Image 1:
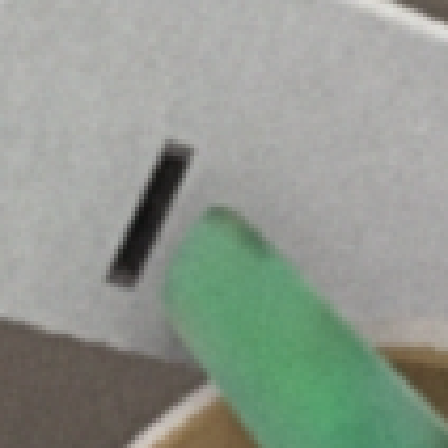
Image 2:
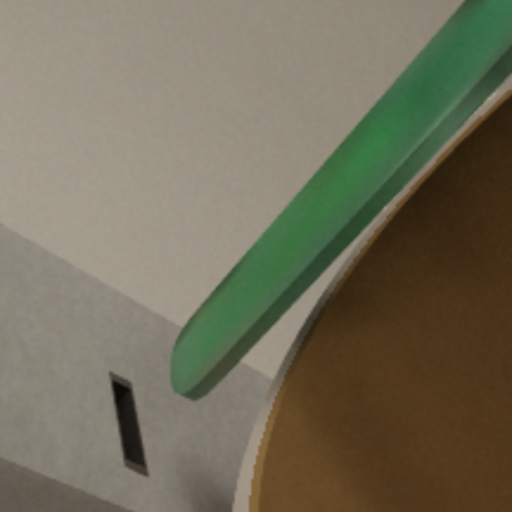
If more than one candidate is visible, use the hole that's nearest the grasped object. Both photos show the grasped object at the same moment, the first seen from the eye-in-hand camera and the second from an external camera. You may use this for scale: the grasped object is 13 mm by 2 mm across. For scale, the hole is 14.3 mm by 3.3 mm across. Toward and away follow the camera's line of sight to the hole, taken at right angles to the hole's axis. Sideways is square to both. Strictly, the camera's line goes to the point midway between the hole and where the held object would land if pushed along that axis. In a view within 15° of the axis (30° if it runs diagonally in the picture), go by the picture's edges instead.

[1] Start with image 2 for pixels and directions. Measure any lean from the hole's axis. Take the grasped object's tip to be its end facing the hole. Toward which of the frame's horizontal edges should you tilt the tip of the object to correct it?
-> Toward the top edge
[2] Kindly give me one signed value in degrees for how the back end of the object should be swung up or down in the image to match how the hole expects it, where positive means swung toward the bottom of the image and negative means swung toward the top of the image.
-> +4°
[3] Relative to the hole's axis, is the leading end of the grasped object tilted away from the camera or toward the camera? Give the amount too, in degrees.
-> Away, 5 degrees
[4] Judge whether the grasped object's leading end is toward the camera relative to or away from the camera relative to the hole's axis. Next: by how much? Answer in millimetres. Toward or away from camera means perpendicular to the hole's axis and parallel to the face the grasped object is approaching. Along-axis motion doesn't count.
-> 0 mm
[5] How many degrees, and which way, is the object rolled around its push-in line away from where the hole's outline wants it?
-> 7° clockwise.
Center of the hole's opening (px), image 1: (150, 215)
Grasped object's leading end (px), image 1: (188, 247)
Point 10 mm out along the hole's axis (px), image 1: (187, 251)
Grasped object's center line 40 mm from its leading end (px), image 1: (344, 431)
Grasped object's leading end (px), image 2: (176, 379)
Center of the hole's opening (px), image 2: (128, 422)
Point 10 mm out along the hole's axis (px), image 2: (178, 374)
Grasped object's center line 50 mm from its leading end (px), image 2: (474, 49)
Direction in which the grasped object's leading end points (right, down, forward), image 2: [-0.57, 0.61, 0.55]
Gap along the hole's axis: 9 mm
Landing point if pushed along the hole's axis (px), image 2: (130, 422)
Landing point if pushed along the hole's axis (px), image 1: (154, 214)
